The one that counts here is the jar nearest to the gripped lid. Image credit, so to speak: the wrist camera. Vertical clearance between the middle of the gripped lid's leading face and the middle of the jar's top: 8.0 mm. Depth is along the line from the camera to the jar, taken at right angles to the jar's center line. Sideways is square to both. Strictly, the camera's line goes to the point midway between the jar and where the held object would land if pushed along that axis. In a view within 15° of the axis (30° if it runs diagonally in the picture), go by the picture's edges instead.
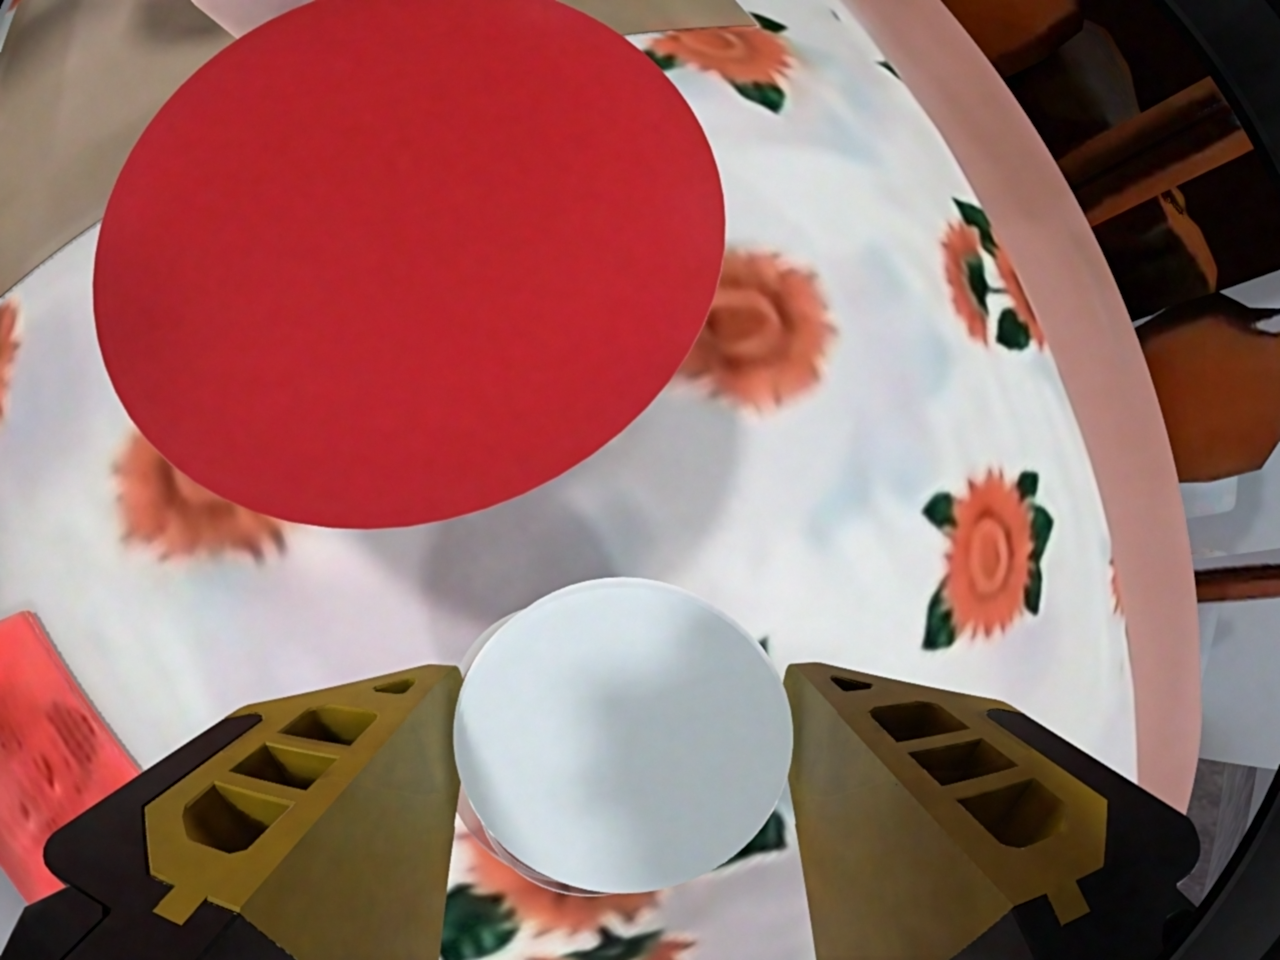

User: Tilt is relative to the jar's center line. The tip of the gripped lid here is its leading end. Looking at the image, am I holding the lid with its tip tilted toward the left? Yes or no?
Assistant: No
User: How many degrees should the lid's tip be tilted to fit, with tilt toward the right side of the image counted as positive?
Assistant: -12°
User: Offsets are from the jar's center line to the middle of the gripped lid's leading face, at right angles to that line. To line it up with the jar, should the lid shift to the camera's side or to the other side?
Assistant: the other side
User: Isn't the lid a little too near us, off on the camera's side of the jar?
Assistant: Yes
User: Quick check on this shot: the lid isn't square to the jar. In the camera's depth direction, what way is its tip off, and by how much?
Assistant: Away from the camera, 9°
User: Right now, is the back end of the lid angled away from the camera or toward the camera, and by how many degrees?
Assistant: Toward the camera, 9 degrees
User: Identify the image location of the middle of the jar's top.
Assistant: [608, 795]
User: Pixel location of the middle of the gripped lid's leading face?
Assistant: [623, 733]
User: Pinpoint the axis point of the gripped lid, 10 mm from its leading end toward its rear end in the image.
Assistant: [623, 751]
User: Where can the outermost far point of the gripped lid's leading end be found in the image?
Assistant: [699, 848]
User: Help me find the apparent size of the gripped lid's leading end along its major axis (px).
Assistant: 311 px
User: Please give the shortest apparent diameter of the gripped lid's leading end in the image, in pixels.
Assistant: 287 px
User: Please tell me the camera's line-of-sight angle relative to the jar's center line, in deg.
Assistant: 28°
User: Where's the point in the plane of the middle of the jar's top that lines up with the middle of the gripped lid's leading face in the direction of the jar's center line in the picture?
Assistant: [612, 720]
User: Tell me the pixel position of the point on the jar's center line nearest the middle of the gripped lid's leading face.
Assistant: [619, 812]
